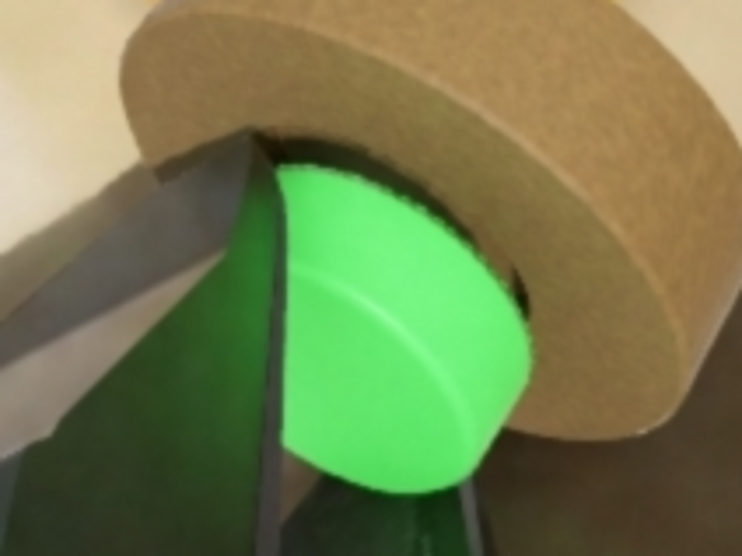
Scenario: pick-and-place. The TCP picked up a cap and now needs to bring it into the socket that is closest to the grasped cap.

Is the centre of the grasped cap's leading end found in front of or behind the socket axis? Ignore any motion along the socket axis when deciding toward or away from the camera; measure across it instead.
in front

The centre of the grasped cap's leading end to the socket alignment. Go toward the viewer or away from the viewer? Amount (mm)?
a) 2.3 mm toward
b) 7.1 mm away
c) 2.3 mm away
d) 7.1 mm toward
b

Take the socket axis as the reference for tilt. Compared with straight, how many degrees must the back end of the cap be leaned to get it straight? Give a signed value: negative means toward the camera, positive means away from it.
+8°

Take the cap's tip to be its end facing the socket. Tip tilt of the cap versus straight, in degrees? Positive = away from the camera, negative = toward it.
+8°

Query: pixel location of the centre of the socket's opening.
(378, 239)

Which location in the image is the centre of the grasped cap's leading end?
(376, 291)

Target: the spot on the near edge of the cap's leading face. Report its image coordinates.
(429, 212)

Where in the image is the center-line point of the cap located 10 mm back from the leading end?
(325, 367)

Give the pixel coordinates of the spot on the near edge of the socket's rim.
(419, 174)

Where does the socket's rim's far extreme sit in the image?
(344, 293)

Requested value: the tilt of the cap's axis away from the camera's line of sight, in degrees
59 degrees

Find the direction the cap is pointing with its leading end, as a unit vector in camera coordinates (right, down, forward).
[0.55, -0.61, 0.58]

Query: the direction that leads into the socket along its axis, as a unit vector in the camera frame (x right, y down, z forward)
[0.56, -0.69, 0.47]

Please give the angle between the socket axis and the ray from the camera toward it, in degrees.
65 degrees

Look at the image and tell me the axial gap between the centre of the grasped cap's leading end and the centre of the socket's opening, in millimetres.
8.2 mm

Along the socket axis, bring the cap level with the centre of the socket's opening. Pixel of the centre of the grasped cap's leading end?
(416, 228)
